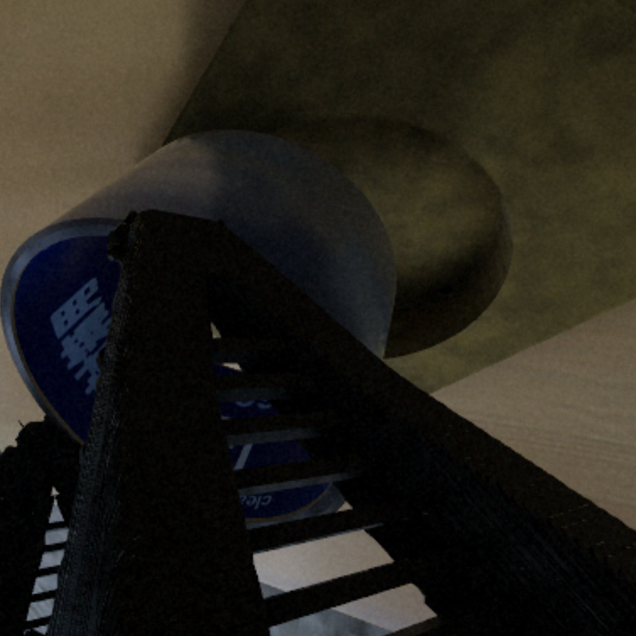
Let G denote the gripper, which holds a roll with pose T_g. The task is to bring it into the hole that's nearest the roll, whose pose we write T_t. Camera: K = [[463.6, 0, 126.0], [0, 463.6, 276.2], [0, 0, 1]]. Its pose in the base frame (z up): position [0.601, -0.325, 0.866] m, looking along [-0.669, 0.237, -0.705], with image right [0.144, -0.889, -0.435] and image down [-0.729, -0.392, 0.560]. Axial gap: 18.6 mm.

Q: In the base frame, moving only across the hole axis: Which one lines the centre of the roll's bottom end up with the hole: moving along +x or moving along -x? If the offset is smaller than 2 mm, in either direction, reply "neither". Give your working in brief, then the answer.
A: Move right ≈ 25.0 mm, along [0.09, -1.00, 0.00]
Move farther from the camera ≈ -3.5 mm, along [-1.00, -0.09, 0.00]
x: 25.0 × 0.09 + -3.5 × -1.0 = 5.8 mm
So: +x
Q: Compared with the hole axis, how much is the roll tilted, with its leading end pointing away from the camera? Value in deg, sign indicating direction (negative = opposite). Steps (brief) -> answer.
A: Leading end at [233, 272]
10 mm back along its center line: [221, 290]
If it were straight, that would be at [223, 292]
The difference has a component of 0.8 px closer to the camera
At about 2.75 px/mm, that's 0.8 / 2.75 = 0.3 mm
Its rear end leans asin(0.3 / 10) = 2° that way, so its leading end points farther from the camera
So: 2
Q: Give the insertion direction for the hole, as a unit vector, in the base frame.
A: [0.00, 0.00, -1.00]
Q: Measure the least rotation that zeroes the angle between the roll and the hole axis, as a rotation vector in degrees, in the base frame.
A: [5, -1, 0]
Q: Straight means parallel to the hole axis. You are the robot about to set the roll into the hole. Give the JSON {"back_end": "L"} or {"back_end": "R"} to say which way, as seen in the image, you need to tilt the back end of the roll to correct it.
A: {"back_end": "R"}
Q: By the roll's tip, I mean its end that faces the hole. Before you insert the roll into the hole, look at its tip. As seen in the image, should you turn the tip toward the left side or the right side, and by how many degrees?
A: The left side, 5 degrees
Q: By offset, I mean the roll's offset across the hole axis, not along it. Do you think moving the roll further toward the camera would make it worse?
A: No
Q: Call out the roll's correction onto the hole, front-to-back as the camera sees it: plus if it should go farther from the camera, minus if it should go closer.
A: -3.5 mm
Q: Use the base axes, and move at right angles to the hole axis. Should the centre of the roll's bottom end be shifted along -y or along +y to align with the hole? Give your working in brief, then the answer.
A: Move right ≈ 25.0 mm, along [0.09, -1.00, 0.00]
Move farther from the camera ≈ -3.5 mm, along [-1.00, -0.09, 0.00]
y: 25.0 × -1.0 + -3.5 × -0.09 = -24.7 mm
So: -y
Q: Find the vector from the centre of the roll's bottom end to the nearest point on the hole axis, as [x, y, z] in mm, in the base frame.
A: [5.7, -24.6, 0.0]
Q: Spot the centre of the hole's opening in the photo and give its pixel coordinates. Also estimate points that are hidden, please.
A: [332, 256]
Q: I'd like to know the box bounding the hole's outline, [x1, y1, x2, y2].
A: [199, 115, 513, 360]
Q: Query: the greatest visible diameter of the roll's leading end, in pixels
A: 295
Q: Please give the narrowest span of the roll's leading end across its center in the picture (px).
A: 237
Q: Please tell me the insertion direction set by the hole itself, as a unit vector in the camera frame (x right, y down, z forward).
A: [0.44, -0.56, 0.70]
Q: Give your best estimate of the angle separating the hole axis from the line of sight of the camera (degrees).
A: 33
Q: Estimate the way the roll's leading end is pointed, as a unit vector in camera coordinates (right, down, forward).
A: [0.51, -0.51, 0.70]
